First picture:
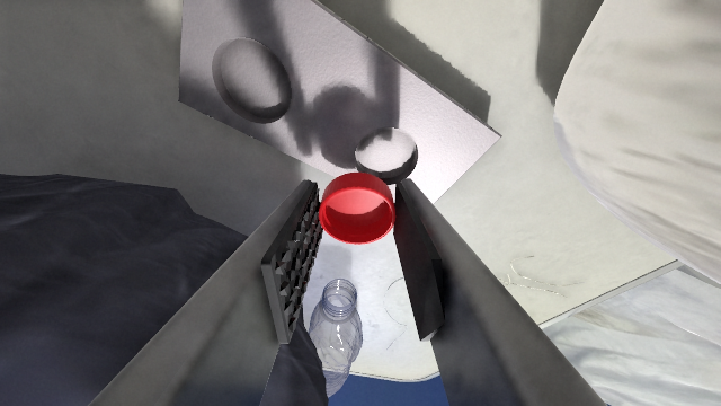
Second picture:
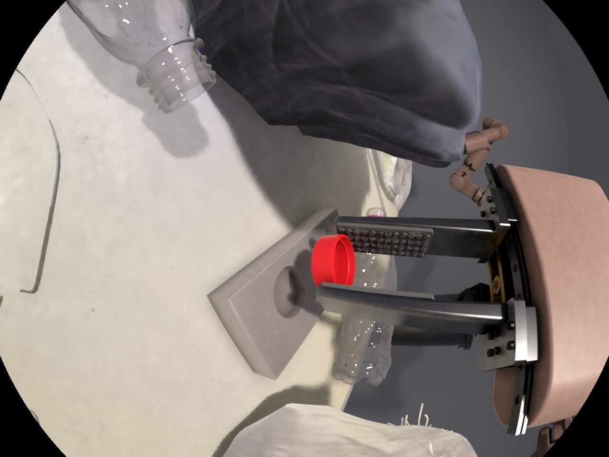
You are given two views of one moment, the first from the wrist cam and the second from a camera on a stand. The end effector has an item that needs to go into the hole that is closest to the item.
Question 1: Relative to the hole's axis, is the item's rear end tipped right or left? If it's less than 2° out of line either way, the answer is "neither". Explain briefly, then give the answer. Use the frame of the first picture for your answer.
Leading end at (357, 201)
10 mm back along its center line: (357, 216)
If it were straight, that would be at (356, 216)
The difference has a component of 0.4 px right
At about 2.5 px/mm, that's 0.4 / 2.5 = 0.2 mm
Its rear end leans asin(0.2 / 10) = 1° that way, so its leading end points left
Answer: neither
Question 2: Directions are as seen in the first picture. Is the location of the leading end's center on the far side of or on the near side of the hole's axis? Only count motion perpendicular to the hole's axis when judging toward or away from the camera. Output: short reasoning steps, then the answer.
The first picture: leading end at (357, 201), hole at (386, 159)
The second picture: leading end at (325, 264), hole at (290, 292)
Let g be the gap along the axis, d the offset away from the first picture's camera, and s the offset to the right in the first picture
s ≈ -13.7 mm
In the first picture it looks 15.8 mm out along the axis: 0.46 g + 0.88 d + 0.12 s = 15.8
In the second picture it looks 17.1 mm out along the axis: 0.81 g - 0.56 d - 0.19 s = 17.1
Solving: g = 23.2 mm, d = 7.7 mm
Answer: Far side
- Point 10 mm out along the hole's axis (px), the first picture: (387, 169)
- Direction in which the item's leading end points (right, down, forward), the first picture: [0.01, -0.62, 0.79]
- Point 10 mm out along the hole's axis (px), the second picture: (305, 293)
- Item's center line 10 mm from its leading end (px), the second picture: (342, 264)
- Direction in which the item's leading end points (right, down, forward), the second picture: [-0.84, 0.09, 0.54]
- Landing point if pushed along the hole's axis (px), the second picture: (289, 265)
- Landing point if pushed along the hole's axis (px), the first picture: (359, 173)
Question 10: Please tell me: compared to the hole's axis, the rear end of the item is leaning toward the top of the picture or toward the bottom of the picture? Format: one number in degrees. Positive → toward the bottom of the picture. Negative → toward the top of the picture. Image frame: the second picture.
1
